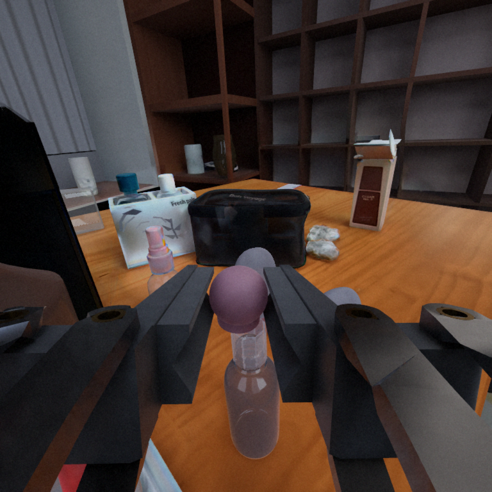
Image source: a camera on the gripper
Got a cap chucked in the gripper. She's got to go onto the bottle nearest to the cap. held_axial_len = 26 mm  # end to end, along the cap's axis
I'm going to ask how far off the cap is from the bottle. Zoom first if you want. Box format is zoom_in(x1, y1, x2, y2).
zoom_in(120, 250, 270, 400)
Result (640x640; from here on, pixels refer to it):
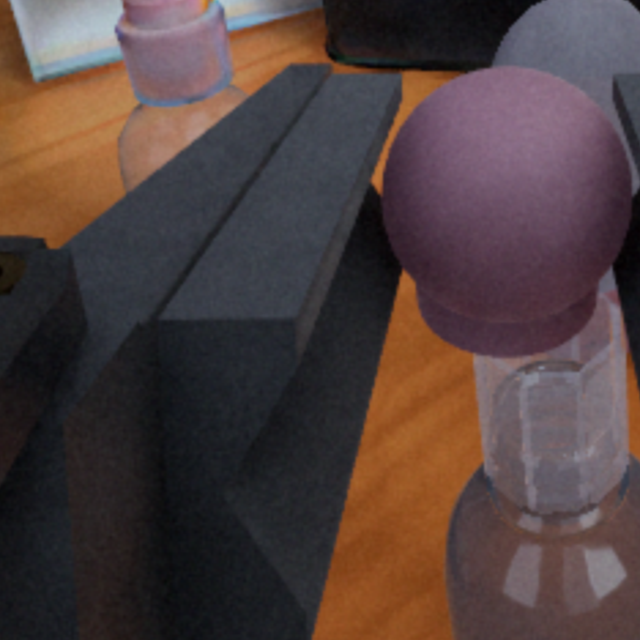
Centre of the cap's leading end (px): [507, 292]
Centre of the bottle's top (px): [547, 324]
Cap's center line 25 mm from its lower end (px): [507, 89]
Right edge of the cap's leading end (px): [597, 289]
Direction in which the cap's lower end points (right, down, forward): [-0.01, 0.91, 0.41]
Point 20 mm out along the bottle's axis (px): [538, 184]

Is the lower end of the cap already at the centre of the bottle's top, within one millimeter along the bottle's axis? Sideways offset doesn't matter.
No
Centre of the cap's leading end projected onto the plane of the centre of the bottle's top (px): [514, 371]

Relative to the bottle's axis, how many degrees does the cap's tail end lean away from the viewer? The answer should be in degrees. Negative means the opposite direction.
0

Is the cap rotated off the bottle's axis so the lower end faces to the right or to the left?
Left

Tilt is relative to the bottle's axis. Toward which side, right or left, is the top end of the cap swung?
right

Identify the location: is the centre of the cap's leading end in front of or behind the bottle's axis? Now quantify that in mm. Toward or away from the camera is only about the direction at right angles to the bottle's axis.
In front, 6.9 mm

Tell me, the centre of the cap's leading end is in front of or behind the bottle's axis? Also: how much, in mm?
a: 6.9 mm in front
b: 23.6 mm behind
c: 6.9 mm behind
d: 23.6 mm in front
a
